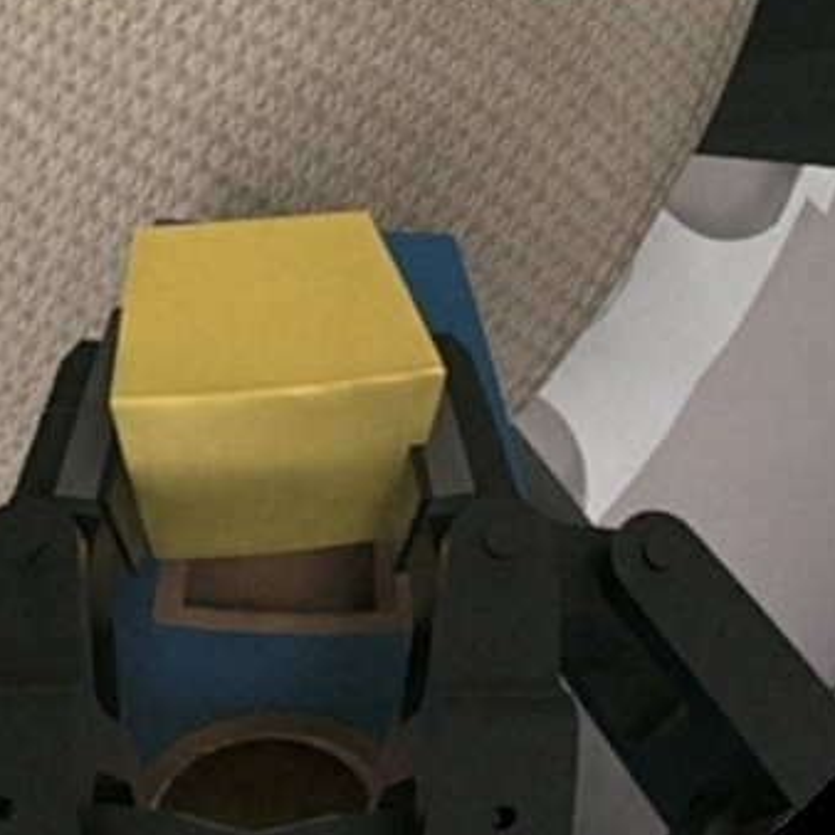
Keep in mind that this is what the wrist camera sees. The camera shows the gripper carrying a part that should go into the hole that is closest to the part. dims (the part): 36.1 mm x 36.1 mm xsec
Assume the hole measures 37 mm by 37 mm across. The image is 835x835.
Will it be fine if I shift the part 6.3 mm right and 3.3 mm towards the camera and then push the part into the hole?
Not yet. Tilt the part's tail end 5 degrees right and 7 degrees towards the camera, pivoting on its leading end. Turn it 8 degrees clockwise, as seen from its tail end. Then make that move, and push it straight in.

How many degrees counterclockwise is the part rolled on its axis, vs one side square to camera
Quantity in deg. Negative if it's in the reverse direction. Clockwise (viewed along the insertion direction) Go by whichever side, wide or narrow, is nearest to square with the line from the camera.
6

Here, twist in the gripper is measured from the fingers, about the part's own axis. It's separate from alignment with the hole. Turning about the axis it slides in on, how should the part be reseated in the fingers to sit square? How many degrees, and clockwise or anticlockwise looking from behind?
6 degrees clockwise

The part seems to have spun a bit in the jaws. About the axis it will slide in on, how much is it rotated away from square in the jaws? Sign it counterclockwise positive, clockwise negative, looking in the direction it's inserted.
6°

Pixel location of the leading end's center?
(266, 460)

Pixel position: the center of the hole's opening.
(291, 518)

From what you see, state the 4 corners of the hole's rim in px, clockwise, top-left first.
(199, 429), (384, 436), (397, 612), (175, 605)

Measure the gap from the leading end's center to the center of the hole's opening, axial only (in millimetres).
15.0 mm

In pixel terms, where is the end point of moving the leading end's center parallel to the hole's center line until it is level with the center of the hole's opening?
(260, 497)

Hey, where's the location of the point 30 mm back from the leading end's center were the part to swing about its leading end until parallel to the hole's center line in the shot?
(282, 348)
